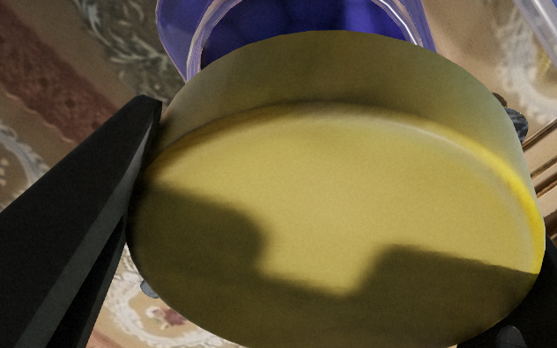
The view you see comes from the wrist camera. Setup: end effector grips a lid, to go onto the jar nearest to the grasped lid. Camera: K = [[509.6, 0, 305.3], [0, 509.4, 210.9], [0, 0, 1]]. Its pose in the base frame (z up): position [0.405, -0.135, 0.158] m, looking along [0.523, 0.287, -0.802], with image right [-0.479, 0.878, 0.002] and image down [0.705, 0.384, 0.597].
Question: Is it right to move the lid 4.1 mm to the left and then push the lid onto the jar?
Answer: Not yet. Tilt the lid's back end 5 deg to the right and 11 deg toward the viewer, pivoting on its leading end. Then make that move, and push it straight on.

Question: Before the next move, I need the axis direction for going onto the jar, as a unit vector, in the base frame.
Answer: [0.00, 0.00, -1.00]

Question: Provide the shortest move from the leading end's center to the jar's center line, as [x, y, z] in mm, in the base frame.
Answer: [2.1, -3.6, 0.0]

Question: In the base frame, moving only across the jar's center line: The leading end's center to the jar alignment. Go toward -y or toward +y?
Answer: -y

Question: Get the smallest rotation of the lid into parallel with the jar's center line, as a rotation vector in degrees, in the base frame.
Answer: [1, -12, 0]

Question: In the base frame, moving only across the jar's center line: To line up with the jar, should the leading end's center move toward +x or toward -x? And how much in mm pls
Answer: 2.1 mm +x
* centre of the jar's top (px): [306, 99]
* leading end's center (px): [332, 195]
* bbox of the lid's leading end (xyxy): [155, 30, 521, 293]
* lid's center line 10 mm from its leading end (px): [329, 244]
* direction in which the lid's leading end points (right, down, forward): [0.08, -0.74, 0.67]
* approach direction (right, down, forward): [0.00, -0.60, 0.80]
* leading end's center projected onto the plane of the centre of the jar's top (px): [325, 99]
